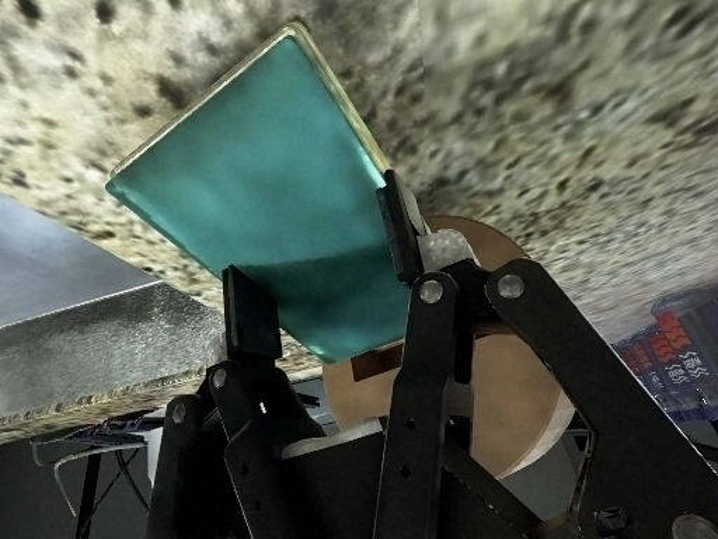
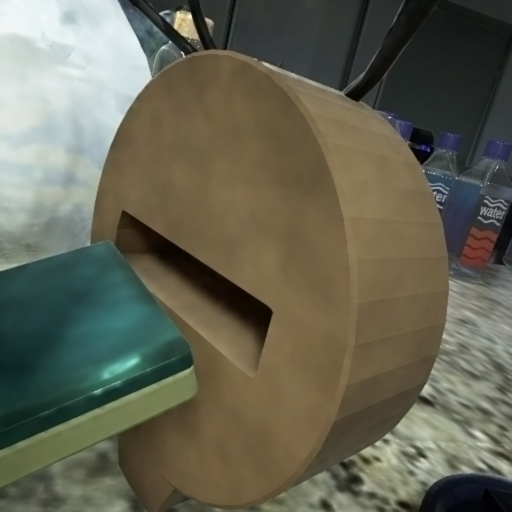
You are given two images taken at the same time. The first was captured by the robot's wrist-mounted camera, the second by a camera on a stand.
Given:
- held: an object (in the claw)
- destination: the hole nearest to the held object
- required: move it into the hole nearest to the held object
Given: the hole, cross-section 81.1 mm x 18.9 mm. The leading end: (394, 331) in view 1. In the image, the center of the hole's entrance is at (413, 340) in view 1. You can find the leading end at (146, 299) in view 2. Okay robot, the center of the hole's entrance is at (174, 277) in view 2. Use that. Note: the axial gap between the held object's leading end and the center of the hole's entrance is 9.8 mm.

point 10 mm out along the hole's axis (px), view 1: (402, 338)
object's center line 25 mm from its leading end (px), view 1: (366, 300)
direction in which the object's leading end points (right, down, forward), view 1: [0.54, 0.61, 0.57]
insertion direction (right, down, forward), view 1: [0.64, 0.25, 0.72]
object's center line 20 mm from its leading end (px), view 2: (72, 325)
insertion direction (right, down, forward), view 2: [0.74, -0.01, 0.68]
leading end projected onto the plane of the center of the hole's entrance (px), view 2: (177, 296)
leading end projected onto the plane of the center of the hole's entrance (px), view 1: (406, 333)

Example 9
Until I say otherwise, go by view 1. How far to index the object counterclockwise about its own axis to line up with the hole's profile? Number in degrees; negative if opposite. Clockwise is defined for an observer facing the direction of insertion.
-3

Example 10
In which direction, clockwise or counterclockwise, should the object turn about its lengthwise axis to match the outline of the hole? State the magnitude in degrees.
3° clockwise

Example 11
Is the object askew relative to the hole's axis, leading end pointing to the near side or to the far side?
near side

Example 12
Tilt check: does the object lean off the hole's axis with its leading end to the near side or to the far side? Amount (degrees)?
2° to the near side

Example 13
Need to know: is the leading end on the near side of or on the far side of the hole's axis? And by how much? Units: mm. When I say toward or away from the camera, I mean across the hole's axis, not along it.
5.0 mm to the far side

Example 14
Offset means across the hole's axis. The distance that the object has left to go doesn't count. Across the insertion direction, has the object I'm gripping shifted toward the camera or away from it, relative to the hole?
It has shifted away from the camera.

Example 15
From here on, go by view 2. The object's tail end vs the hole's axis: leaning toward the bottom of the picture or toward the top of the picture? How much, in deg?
15° down
